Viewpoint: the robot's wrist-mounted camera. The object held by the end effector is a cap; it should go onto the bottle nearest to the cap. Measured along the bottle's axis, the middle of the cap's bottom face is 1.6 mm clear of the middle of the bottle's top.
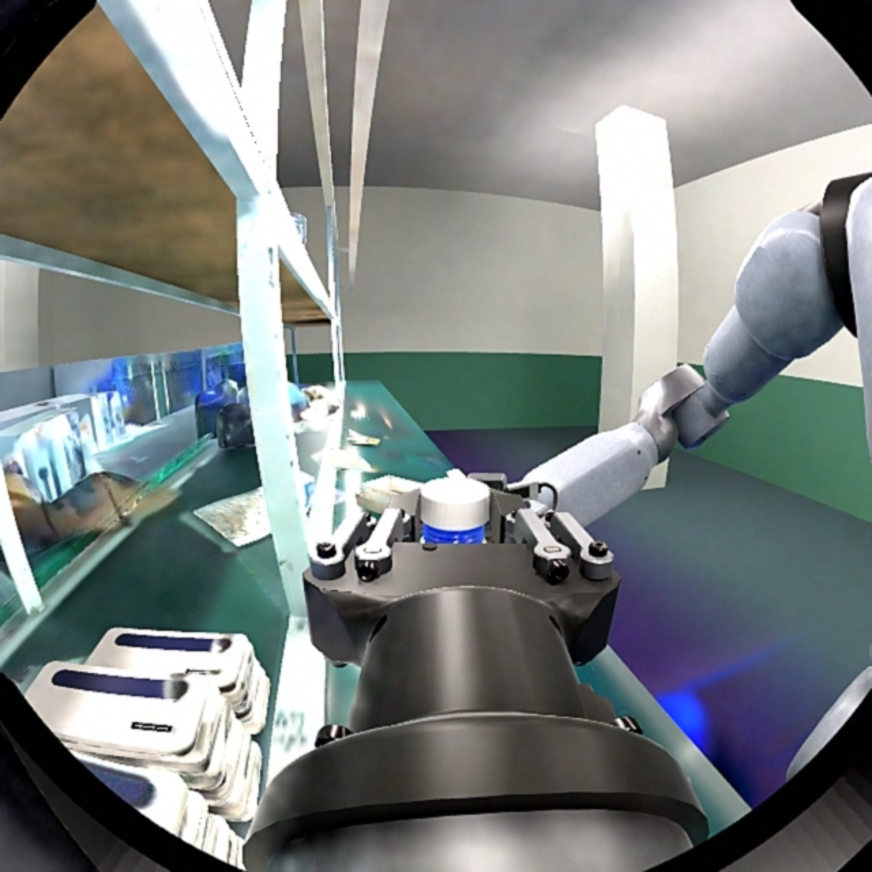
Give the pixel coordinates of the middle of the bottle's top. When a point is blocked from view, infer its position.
(453, 519)
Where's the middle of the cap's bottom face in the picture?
(454, 515)
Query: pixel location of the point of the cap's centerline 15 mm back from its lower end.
(455, 488)
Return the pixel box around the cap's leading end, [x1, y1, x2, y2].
[419, 502, 489, 530]
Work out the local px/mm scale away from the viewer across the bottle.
0.7
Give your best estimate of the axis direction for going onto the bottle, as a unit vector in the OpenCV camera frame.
[-0.01, 0.98, 0.20]
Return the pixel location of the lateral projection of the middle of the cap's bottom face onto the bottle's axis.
(453, 516)
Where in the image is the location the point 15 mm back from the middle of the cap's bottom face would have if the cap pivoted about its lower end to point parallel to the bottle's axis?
(455, 488)
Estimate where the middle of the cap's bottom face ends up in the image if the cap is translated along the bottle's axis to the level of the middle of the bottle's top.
(454, 518)
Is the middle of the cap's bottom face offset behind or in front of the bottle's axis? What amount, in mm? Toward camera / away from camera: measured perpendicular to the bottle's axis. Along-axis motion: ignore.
behind, 2 mm
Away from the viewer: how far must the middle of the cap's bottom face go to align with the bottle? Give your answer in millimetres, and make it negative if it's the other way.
-2
